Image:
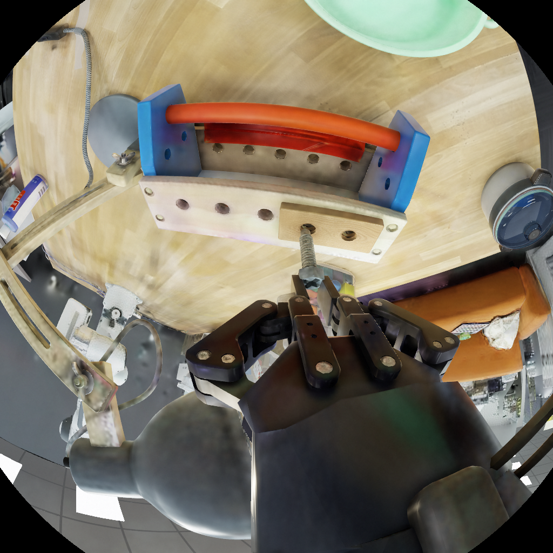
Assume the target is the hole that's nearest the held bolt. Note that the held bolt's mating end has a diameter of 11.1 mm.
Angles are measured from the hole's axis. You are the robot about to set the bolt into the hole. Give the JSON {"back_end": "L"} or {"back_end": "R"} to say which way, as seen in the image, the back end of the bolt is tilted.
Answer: {"back_end": "R"}

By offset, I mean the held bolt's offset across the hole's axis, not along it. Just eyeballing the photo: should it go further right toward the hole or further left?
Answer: It should go further right.

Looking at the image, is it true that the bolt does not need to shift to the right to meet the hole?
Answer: No
